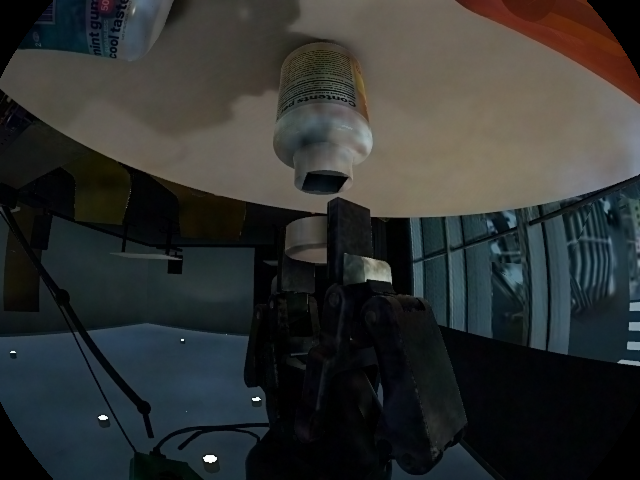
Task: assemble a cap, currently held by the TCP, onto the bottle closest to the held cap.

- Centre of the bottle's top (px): (323, 183)
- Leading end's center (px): (323, 231)
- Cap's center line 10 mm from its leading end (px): (323, 249)
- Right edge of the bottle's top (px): (353, 183)
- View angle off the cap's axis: 70°
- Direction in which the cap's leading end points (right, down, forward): [0.02, -0.95, 0.31]
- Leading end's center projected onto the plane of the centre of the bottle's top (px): (323, 189)
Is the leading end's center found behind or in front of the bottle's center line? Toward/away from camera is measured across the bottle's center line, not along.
Behind
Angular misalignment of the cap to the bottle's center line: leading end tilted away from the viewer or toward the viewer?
Away
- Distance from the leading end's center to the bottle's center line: 7 mm
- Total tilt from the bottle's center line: 7°
